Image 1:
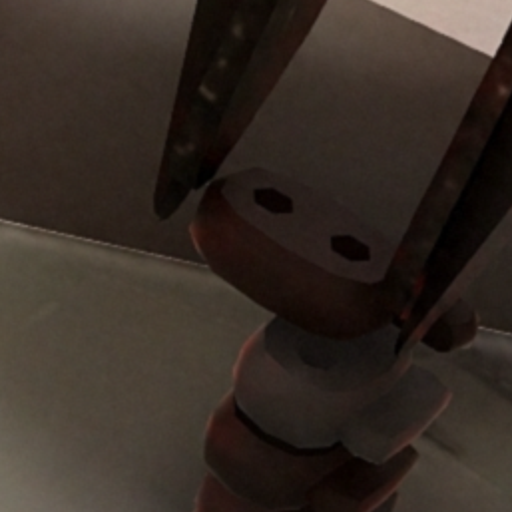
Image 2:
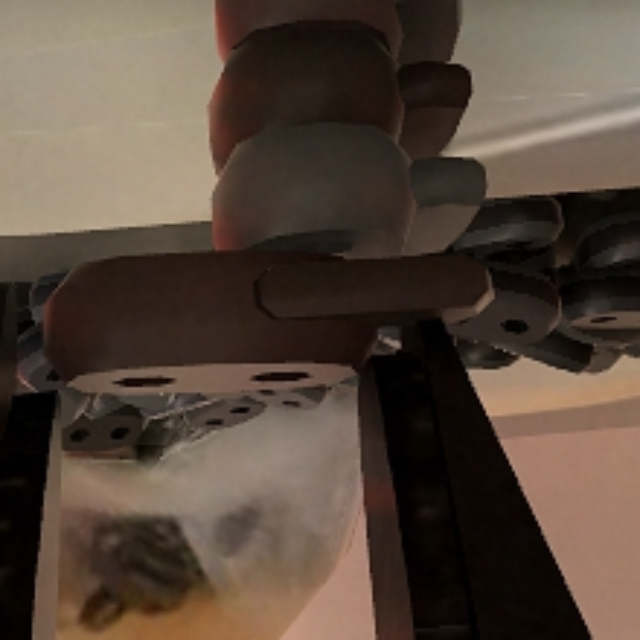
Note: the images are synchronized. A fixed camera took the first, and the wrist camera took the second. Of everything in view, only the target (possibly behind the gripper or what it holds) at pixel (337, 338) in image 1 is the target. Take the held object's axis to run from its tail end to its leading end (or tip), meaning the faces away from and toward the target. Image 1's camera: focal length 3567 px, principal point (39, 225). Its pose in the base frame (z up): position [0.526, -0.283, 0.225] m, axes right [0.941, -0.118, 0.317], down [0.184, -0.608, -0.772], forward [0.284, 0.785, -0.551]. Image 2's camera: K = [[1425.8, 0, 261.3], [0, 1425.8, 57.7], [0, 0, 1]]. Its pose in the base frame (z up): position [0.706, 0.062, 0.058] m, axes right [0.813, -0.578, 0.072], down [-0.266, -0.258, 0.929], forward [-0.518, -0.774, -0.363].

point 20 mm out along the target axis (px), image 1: (414, 177)
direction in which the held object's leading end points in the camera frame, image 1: [-0.30, 0.78, 0.55]
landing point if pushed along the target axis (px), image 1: (284, 287)
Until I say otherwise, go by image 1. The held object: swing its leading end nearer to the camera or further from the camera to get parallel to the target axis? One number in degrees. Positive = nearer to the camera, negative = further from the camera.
0
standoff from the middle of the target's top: 0.7 mm
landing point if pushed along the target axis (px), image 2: (209, 262)
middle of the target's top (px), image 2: (315, 264)
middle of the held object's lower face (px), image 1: (286, 282)
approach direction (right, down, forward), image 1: [-0.32, 0.77, 0.55]
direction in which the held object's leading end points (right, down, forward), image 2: [-0.05, -0.93, 0.36]
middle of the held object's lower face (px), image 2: (209, 272)
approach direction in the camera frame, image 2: [-0.07, -0.93, 0.36]
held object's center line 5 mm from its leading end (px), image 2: (212, 346)
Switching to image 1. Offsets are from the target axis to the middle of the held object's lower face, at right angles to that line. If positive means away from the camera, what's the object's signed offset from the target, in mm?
+4.2 mm
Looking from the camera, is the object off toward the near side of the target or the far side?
Far side
